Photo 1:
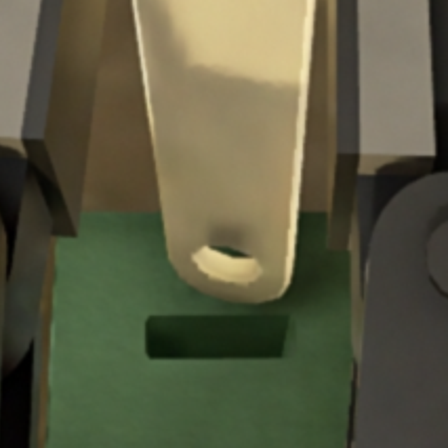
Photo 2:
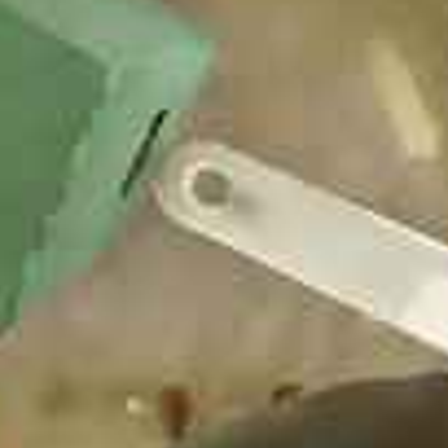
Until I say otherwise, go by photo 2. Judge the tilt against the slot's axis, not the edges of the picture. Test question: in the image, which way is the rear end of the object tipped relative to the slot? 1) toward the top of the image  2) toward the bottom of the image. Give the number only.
1
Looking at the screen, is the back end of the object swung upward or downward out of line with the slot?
upward
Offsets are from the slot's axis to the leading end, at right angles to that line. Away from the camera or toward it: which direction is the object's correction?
Toward the camera.
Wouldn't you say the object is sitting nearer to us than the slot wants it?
No
